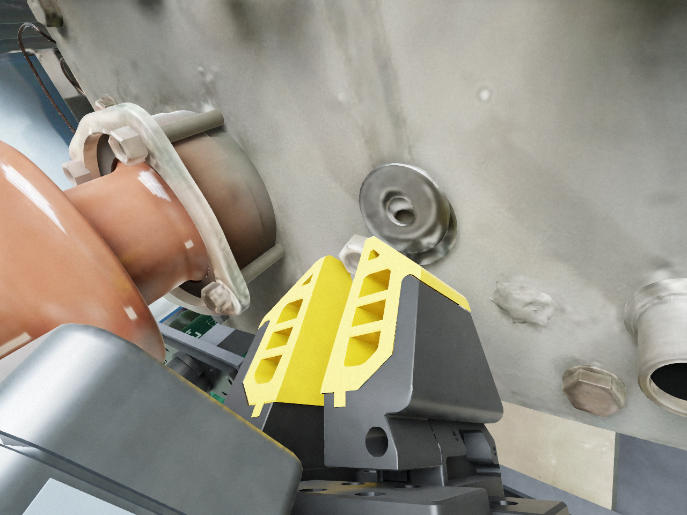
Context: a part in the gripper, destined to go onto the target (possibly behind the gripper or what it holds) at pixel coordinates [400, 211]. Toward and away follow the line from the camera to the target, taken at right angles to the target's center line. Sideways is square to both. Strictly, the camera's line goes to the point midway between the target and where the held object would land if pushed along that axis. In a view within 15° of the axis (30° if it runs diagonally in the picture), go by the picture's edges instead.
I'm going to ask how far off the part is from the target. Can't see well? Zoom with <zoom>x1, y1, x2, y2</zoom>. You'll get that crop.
<zoom>320, 160, 500, 340</zoom>
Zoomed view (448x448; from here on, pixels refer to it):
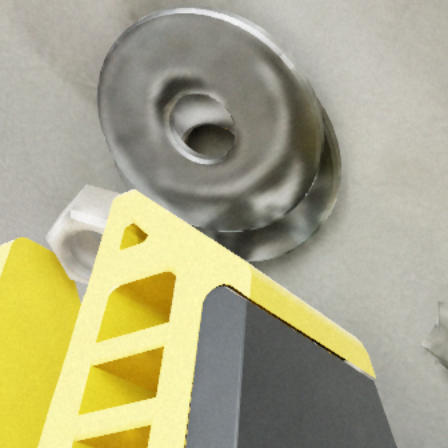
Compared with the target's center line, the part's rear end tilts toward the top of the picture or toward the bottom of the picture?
down
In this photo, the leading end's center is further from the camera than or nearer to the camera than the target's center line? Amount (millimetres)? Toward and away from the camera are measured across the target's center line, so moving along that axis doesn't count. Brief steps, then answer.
Leading end at (110, 226), target at (199, 128)
Gap along the axis ≈ 25.8 mm
Pushed straight on, it lands at (181, 155)
Its miss has a component of 31.7 px further from the camera
Scale that way ≈ 4.38 px/mm
Offset = 31.7 / 4.38 = 7.2 mm
So: further, 7.2 mm
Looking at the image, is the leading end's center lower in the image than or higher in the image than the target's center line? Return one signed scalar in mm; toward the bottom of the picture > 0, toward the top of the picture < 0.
1.1
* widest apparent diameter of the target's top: 246 px
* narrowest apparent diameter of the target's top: 200 px
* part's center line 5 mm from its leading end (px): (99, 245)
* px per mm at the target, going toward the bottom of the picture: 5.6
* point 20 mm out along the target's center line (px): (145, 182)
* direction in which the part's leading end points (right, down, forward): [0.40, -0.63, 0.67]
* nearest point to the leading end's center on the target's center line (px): (128, 200)
